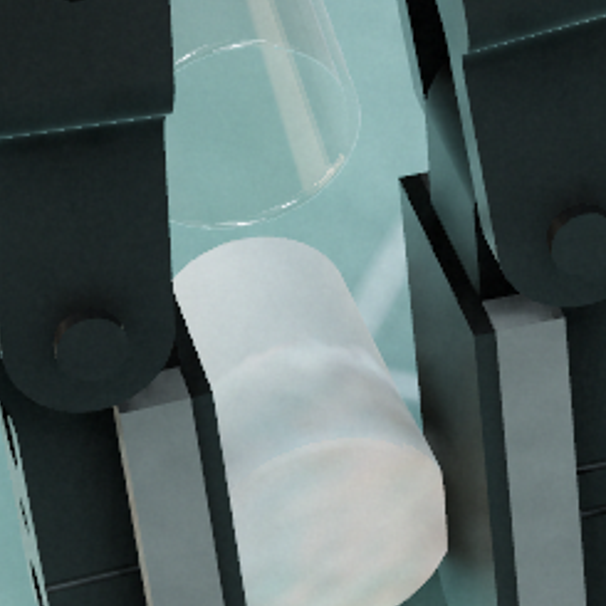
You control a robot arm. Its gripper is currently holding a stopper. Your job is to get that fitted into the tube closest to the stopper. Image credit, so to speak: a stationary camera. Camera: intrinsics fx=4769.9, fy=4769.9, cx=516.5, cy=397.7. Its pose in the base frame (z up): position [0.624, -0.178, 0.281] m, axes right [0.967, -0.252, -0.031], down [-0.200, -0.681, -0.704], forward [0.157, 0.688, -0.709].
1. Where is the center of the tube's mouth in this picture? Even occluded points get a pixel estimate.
(239, 137)
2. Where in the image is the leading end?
(249, 311)
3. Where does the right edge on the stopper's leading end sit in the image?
(344, 279)
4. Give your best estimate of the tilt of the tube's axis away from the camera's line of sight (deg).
42.5
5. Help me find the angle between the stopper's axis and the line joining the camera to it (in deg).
40.7
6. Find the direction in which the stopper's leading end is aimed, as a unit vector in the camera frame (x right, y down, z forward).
[-0.26, -0.63, 0.73]
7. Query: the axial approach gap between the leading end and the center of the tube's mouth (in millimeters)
9
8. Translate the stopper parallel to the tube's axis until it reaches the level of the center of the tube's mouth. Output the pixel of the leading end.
(225, 236)
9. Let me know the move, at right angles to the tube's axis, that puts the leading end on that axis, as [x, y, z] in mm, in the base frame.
[2.0, 0.0, 10.2]
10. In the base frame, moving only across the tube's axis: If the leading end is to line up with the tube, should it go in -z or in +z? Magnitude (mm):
10 mm +z
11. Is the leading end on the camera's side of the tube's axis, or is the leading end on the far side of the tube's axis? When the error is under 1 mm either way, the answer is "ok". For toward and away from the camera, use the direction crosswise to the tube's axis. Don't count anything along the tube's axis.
far side
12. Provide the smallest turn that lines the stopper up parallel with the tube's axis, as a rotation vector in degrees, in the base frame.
[4, 0, -1]
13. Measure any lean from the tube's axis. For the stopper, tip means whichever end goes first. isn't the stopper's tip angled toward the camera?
no
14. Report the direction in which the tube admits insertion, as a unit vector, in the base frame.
[0.00, 1.00, 0.00]
